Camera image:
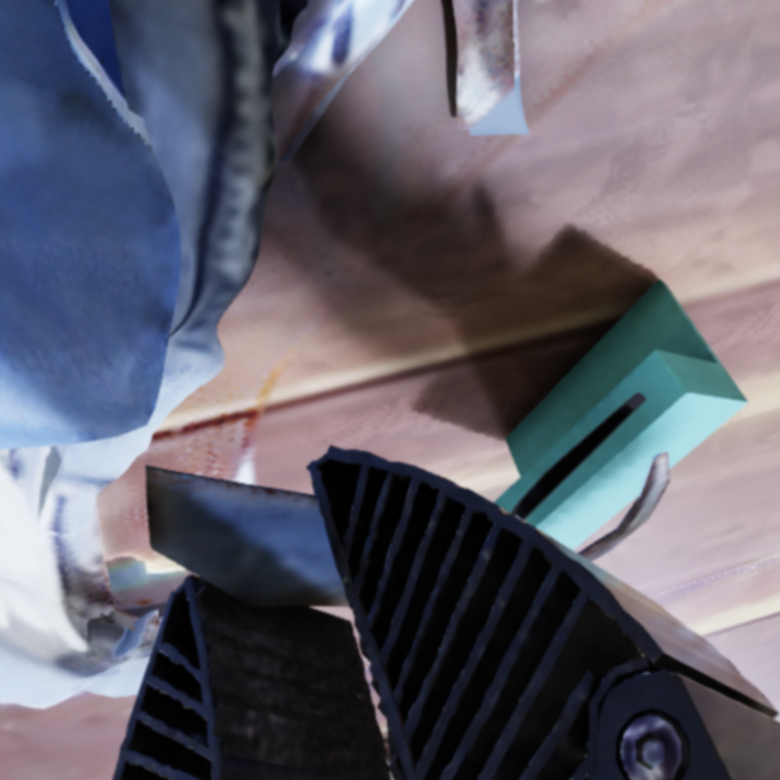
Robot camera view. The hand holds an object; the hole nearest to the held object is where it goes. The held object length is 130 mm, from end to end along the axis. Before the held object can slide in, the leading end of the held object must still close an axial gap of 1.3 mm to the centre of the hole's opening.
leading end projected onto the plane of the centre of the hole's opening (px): (620, 541)
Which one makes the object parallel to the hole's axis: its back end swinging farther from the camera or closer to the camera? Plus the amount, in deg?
11.3° farther
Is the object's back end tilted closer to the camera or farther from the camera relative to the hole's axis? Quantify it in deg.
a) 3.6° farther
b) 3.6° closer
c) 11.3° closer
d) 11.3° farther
c
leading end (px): (616, 542)
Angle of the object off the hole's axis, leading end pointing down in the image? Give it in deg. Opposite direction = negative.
4.7
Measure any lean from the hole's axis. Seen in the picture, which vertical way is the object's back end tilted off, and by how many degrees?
Up, 4.7°
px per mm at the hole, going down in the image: 4.3
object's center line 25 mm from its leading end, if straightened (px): (551, 549)
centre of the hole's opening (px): (567, 463)
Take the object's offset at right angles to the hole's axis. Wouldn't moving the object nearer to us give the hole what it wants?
No
